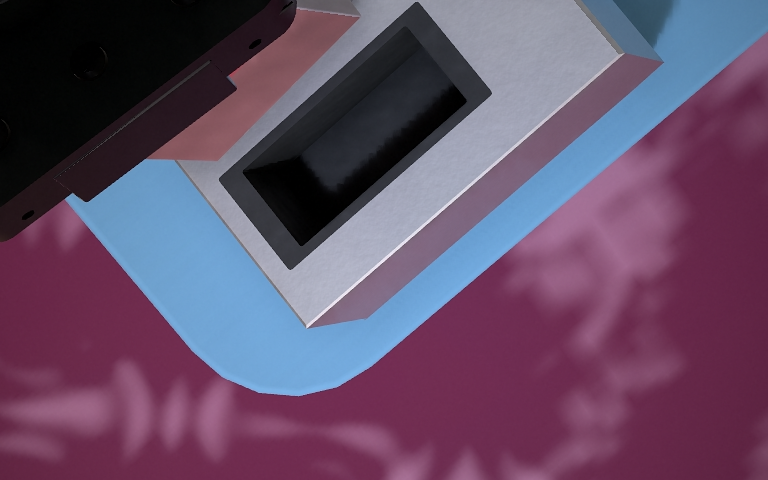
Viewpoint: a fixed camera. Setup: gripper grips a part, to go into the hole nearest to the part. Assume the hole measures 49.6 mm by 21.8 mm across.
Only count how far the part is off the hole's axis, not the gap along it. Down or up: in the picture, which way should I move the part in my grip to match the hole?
down
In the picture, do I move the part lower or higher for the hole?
Move it lower in the picture.
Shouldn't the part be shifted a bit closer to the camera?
Yes
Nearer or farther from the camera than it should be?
farther
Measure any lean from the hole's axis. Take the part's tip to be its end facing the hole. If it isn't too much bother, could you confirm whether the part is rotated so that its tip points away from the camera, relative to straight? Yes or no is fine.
No
